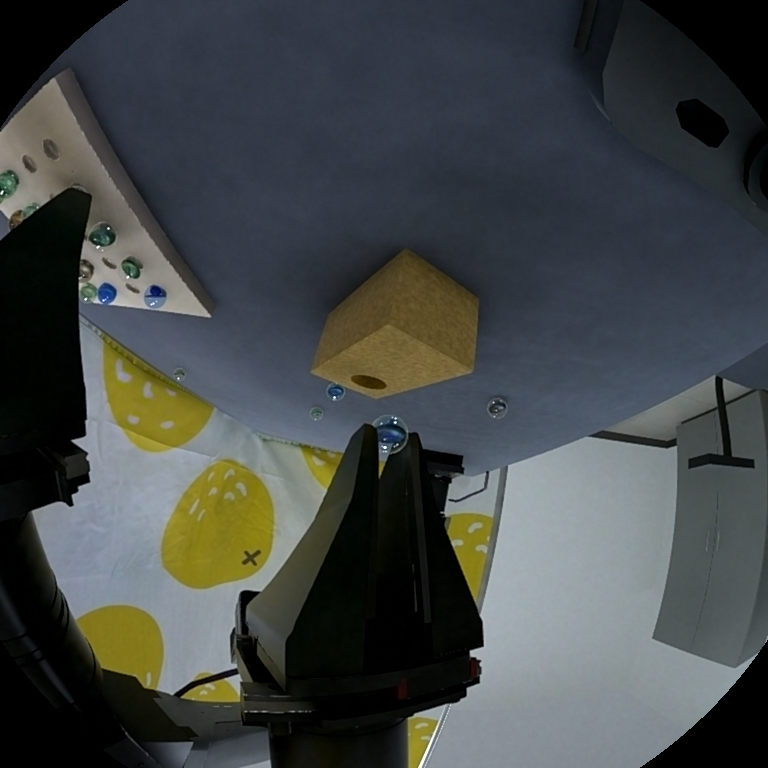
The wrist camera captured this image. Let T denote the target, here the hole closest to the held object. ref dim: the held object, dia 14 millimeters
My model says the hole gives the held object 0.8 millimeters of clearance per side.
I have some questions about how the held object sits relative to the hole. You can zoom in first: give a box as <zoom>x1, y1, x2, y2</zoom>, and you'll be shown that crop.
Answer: <zoom>290, 320, 450, 480</zoom>
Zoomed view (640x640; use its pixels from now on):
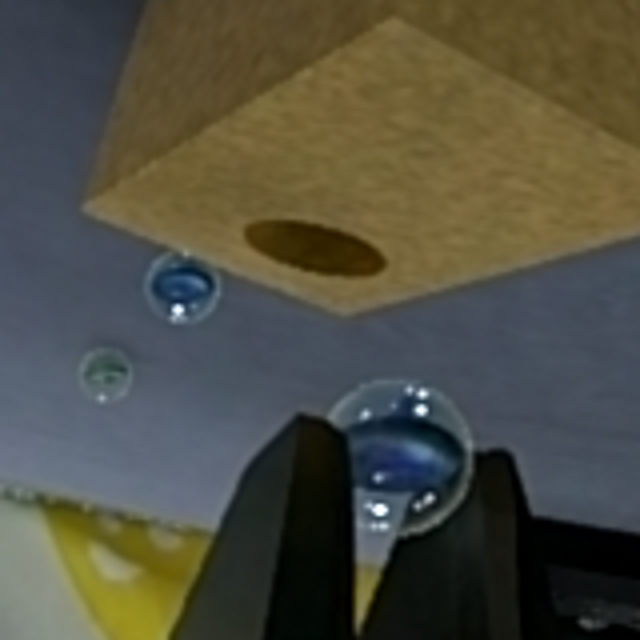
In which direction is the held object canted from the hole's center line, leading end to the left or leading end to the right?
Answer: left
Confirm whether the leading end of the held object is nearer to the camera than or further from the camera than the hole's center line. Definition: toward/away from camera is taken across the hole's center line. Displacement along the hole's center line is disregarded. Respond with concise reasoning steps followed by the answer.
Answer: Leading end at [394, 394], hole at [314, 250]
Gap along the axis ≈ 15.8 mm
Pushed straight in, it lands at [426, 240]
Its miss has a component of 33.2 px nearer to the camera
Scale that way ≈ 3.39 px/mm
Offset = 33.2 / 3.39 = 9.8 mm
Answer: nearer
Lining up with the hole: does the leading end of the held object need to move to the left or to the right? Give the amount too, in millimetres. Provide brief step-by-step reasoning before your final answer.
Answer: Leading end at [394, 394], hole at [314, 250]
Gap along the axis ≈ 15.8 mm
Pushed straight in, it lands at [426, 240]
Its miss has a component of 106.3 px to the right
Scale that way ≈ 9.88 px/mm
Offset = 106.3 / 9.88 = 10.8 mm
Answer: left, 10.8 mm
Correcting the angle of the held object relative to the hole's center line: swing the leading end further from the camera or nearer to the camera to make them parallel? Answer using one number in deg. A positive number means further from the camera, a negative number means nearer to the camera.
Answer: -24
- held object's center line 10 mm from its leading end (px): [395, 484]
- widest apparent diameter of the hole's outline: 148 px
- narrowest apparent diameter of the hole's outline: 49 px
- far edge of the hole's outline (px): [312, 273]
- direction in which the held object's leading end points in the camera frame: [0.00, -0.73, 0.68]
